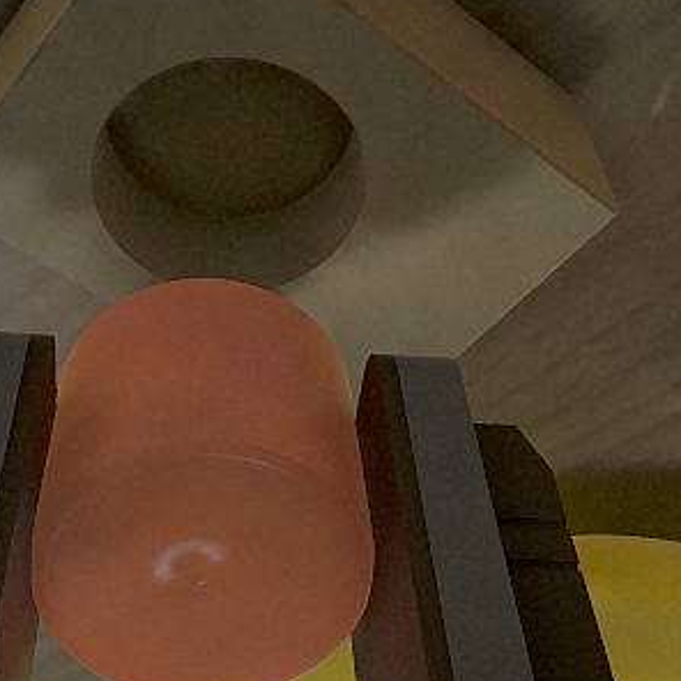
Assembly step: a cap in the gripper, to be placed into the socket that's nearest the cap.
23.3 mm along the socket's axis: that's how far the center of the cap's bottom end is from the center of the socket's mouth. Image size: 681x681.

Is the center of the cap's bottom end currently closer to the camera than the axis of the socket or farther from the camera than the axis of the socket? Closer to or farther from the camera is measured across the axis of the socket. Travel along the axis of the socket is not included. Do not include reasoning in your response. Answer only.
farther
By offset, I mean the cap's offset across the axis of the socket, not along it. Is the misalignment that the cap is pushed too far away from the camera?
Yes
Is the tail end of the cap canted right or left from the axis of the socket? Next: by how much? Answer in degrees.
0°
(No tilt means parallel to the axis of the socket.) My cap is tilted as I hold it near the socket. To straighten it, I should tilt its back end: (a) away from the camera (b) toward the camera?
a
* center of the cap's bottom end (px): (205, 408)
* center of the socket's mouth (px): (229, 183)
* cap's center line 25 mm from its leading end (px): (202, 584)
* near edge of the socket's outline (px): (232, 57)
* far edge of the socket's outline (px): (226, 294)
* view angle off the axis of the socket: 32°
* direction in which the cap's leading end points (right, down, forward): [-0.04, -0.50, 0.86]
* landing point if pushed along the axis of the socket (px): (209, 262)
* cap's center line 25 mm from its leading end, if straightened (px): (199, 623)
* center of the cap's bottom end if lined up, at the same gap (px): (228, 325)
